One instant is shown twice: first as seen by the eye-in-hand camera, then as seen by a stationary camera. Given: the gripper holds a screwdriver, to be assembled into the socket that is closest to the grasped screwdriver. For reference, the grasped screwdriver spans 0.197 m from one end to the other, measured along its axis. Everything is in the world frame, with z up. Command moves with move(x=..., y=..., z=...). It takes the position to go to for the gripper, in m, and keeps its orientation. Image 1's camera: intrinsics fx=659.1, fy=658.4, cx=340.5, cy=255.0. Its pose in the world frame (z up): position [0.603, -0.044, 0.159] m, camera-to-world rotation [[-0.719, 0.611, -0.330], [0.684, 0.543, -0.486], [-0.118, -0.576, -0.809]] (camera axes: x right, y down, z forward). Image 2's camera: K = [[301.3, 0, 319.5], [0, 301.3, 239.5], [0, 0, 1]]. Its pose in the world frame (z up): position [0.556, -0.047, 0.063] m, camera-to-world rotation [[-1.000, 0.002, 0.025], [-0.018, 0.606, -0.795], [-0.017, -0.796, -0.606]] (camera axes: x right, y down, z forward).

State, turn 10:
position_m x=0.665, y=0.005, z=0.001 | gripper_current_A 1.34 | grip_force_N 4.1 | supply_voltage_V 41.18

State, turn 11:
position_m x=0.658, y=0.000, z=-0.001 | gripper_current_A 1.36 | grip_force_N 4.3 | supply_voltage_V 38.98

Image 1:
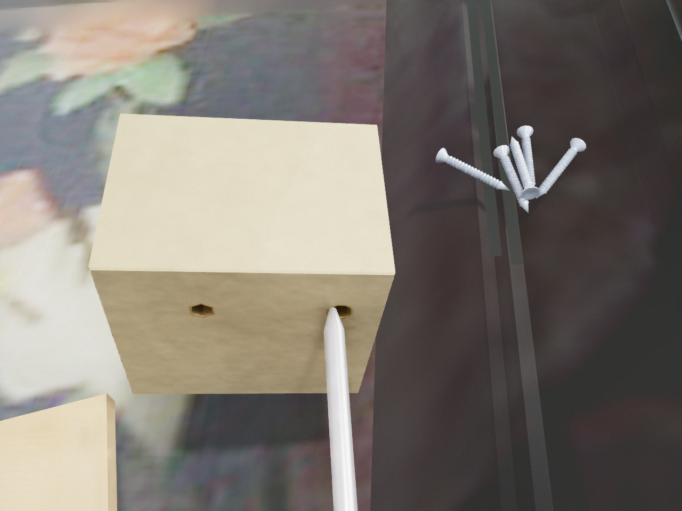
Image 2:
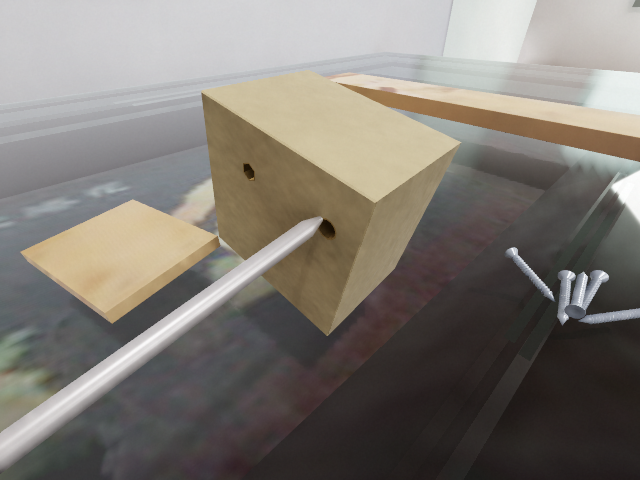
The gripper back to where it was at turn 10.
move(x=0.665, y=0.005, z=0.001)
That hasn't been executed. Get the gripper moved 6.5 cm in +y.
move(x=0.658, y=0.065, z=-0.001)
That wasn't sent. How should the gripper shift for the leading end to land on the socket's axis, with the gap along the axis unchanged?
move(x=0.657, y=0.001, z=-0.004)
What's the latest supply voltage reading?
38.98 V
